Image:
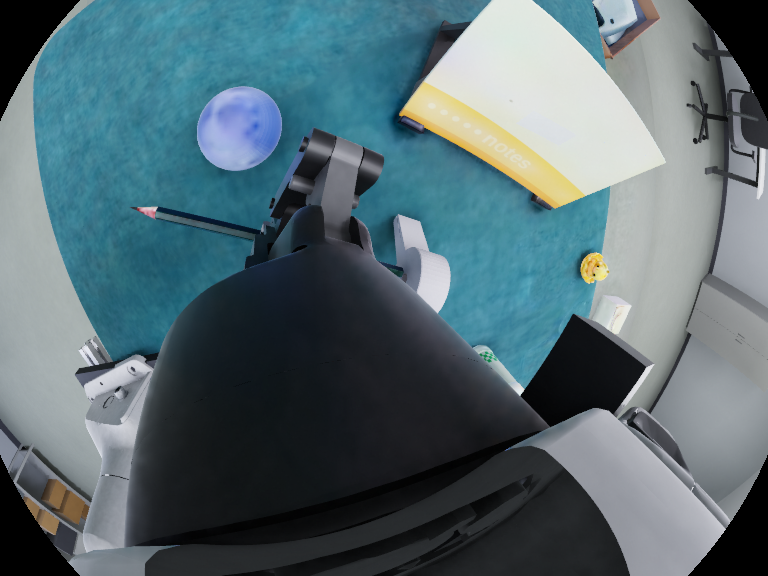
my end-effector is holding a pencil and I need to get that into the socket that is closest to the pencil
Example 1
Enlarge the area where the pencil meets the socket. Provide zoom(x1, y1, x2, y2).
zoom(360, 210, 460, 310)
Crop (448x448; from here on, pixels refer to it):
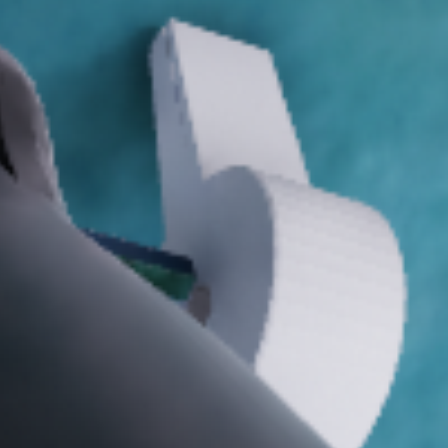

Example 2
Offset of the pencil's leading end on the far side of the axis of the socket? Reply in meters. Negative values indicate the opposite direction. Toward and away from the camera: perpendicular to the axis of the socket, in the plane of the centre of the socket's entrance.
0.003

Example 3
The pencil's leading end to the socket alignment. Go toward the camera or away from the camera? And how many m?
toward, 0.003 m

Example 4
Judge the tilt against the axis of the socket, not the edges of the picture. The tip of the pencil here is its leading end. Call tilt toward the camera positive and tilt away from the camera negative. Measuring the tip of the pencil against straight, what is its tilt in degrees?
-9.4°

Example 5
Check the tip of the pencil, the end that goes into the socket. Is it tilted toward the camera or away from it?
Away from it

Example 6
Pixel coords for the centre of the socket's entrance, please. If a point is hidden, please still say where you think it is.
(197, 313)

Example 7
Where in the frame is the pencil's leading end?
(182, 281)

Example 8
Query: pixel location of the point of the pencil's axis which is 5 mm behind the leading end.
(158, 274)

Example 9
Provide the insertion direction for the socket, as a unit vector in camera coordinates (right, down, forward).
[0.91, 0.21, 0.35]

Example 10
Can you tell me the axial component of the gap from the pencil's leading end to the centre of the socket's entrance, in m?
0.003 m

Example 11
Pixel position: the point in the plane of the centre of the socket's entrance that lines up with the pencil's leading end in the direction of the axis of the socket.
(198, 285)
